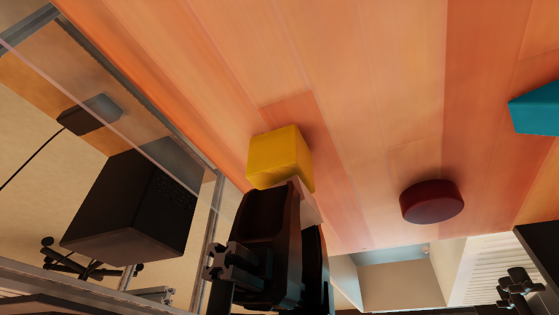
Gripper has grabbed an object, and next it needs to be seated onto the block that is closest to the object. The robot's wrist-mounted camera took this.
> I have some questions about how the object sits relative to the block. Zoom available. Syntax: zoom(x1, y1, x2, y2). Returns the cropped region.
zoom(200, 120, 340, 260)
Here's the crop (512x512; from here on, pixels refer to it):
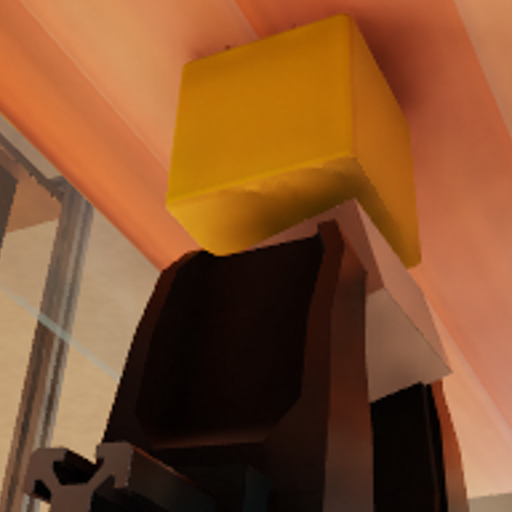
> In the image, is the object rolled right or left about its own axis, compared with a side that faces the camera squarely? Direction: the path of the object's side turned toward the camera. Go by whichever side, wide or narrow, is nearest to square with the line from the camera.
Left
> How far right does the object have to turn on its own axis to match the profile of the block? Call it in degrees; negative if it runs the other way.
+1
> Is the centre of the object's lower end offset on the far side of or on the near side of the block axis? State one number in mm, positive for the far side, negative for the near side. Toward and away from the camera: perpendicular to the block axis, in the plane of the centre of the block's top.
+2.9
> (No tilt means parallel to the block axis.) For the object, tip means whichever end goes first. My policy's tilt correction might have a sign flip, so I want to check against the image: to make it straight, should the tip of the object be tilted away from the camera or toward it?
The tip should be tilted toward the camera.
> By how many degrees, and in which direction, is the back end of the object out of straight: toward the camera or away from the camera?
2°, toward the camera
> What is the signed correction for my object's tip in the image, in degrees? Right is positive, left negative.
13°
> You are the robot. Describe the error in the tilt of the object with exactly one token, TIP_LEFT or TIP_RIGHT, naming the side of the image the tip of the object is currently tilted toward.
TIP_LEFT
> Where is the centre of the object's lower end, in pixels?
(300, 288)
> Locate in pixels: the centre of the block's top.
(297, 239)
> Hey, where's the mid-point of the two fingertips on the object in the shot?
(321, 290)
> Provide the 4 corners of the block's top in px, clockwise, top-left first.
(159, 207), (355, 154), (425, 268), (251, 307)
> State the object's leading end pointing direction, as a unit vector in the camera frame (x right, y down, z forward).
[-0.22, -0.72, 0.66]
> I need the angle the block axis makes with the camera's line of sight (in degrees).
56
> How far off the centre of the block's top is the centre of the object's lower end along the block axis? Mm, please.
6.6 mm
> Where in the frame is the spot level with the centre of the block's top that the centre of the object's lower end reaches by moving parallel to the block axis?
(301, 250)
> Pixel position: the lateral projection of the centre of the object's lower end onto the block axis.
(297, 277)
